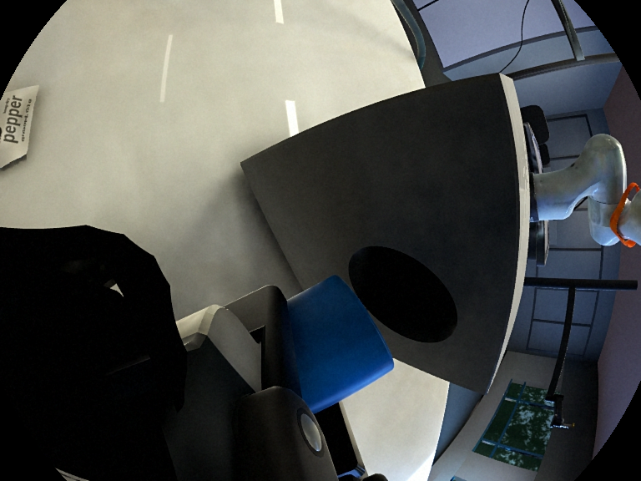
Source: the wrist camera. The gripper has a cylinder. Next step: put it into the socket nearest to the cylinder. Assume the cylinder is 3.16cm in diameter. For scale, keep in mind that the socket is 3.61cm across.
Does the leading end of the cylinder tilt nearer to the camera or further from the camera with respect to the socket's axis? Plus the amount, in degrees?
nearer, 15 degrees
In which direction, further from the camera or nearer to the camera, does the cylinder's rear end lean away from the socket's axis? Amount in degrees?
further, 15 degrees
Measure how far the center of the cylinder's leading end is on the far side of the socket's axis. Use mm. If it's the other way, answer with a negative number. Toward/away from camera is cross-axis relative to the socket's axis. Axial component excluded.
4.6
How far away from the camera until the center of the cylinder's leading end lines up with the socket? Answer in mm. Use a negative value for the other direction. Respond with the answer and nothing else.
-4.6
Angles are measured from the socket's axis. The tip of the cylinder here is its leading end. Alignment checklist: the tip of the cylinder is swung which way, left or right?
right
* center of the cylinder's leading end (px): [363, 321]
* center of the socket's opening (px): [398, 300]
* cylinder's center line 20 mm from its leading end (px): [301, 357]
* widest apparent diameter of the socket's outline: 127 px
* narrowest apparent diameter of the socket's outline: 71 px
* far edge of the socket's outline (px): [378, 321]
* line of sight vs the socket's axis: 57 degrees
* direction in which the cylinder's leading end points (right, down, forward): [0.87, -0.47, 0.14]
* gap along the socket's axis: 9.7 mm
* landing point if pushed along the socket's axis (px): [383, 299]
